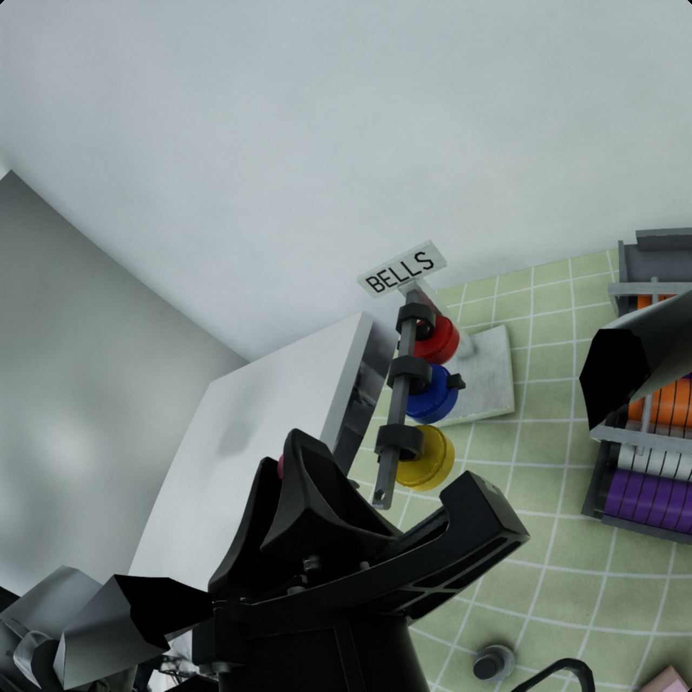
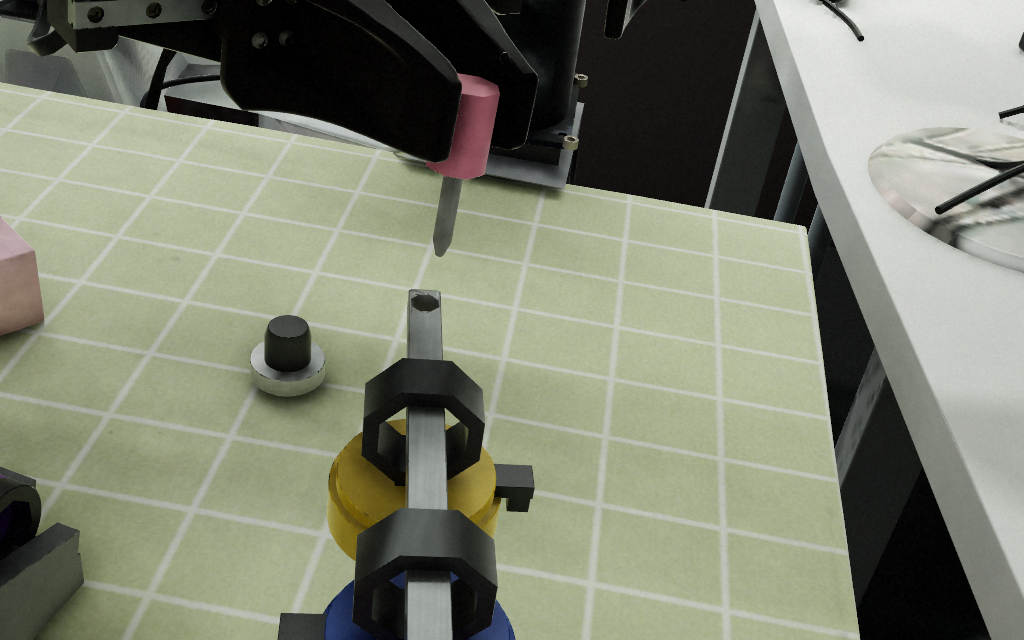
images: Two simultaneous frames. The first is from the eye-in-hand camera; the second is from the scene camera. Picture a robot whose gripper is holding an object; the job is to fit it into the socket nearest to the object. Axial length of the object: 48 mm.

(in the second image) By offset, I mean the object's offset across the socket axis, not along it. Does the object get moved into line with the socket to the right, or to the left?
left
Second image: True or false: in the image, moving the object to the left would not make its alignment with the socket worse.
True
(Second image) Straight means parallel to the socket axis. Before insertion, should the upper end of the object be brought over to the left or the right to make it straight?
left
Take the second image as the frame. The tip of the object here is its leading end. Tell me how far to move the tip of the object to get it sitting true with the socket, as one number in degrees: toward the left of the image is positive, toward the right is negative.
-4°
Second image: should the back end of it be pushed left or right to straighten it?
left
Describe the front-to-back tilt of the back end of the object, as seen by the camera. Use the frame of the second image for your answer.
Leaning away from the camera
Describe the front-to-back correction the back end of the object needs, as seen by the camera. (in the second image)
Leaning toward the camera
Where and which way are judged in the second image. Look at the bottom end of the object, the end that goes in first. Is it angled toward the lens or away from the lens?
toward
